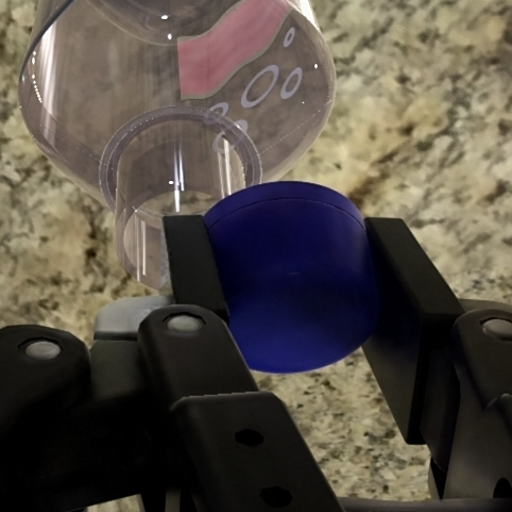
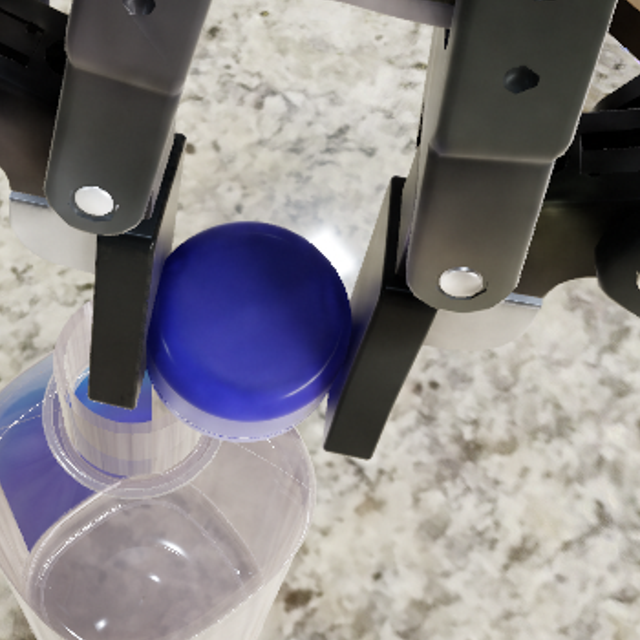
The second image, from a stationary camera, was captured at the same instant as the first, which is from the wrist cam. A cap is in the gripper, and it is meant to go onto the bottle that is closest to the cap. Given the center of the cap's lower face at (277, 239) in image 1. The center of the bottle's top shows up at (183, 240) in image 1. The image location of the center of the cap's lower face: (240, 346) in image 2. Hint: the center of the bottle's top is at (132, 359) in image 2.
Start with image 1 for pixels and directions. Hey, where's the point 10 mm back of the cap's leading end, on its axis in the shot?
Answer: (284, 284)
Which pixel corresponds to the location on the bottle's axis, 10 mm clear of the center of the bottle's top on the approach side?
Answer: (184, 274)
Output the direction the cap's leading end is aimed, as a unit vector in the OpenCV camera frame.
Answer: [0.00, -0.72, 0.69]
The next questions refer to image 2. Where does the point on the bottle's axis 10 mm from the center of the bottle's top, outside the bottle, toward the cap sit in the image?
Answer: (131, 331)
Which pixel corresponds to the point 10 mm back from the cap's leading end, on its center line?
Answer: (244, 330)
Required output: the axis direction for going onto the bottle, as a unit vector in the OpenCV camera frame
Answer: [0.01, 0.45, 0.89]
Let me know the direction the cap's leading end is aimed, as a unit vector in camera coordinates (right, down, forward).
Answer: [0.03, 0.24, 0.97]
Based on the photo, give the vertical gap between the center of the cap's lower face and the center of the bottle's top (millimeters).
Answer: 4.2 mm
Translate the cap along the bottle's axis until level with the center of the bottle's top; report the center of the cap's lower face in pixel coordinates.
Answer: (238, 357)
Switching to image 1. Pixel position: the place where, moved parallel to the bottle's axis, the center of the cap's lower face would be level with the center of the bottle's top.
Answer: (275, 225)
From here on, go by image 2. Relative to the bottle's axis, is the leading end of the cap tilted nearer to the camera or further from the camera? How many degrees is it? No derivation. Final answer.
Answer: further, 13°
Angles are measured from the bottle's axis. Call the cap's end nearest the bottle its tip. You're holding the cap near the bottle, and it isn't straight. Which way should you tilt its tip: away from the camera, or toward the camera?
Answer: toward
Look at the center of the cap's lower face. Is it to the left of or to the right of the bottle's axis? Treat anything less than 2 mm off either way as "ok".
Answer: right
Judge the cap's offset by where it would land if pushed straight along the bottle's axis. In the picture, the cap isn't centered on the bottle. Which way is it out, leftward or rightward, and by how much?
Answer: Rightward, 16.7 mm
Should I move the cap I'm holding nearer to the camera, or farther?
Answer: I should move it nearer.
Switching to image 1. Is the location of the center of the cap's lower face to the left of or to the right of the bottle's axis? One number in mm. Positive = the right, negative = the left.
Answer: 16.7
